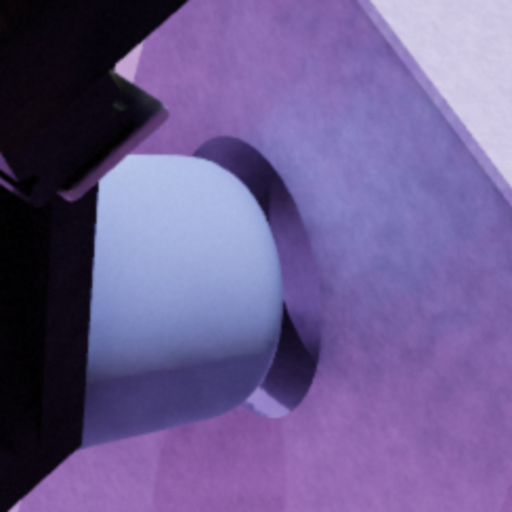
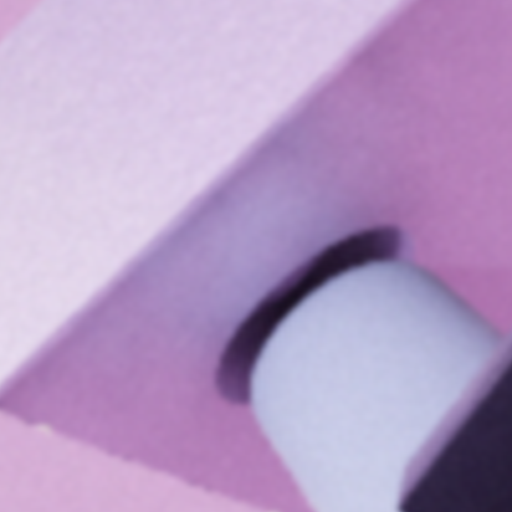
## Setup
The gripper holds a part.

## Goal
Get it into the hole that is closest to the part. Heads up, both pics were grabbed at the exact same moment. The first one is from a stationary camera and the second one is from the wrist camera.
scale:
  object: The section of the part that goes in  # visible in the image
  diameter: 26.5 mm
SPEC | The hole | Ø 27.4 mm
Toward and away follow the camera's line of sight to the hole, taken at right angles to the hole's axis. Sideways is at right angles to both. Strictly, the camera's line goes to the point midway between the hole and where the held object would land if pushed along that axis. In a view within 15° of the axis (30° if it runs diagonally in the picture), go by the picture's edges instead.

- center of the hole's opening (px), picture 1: (246,277)
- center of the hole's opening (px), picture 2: (316,318)
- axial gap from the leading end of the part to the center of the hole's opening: 4 mm
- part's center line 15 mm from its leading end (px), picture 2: (418,432)
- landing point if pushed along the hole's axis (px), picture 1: (247,278)
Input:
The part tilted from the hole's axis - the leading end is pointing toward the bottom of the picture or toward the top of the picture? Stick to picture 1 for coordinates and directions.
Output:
down
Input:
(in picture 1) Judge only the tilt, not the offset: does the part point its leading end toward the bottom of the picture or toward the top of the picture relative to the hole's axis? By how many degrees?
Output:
down, 5°
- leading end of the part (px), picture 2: (338,340)
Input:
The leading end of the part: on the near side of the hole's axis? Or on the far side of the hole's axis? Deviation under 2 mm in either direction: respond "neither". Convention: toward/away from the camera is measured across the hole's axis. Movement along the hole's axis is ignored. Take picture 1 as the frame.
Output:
neither
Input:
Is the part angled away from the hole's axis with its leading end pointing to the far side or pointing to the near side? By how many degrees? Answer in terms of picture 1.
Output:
far side, 8°
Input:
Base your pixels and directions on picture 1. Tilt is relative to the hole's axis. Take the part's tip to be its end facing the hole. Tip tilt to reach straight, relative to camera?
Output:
8° toward the camera.
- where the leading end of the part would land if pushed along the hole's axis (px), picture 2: (317,316)
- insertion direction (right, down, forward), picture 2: [-0.55, -0.72, 0.42]
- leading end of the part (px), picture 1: (213,285)
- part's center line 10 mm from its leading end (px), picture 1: (126,294)
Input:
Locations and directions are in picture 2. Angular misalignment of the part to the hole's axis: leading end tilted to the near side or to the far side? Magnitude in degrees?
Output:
far side, 9°
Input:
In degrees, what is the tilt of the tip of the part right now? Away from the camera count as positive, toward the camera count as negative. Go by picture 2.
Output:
+9°
